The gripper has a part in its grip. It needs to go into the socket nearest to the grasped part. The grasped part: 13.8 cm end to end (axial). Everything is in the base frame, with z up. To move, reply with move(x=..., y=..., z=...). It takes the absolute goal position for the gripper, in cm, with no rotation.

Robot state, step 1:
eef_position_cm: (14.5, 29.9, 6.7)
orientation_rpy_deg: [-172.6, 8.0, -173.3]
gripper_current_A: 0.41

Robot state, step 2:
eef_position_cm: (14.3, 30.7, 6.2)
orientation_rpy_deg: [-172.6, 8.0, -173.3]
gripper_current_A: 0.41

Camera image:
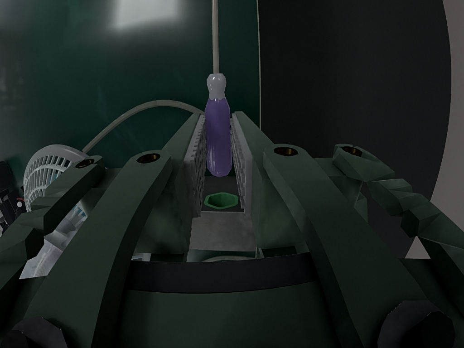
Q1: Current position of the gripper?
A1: (14.3, 30.7, 6.2)
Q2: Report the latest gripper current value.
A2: 0.41 A
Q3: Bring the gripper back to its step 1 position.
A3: move(x=14.5, y=29.9, z=6.7)
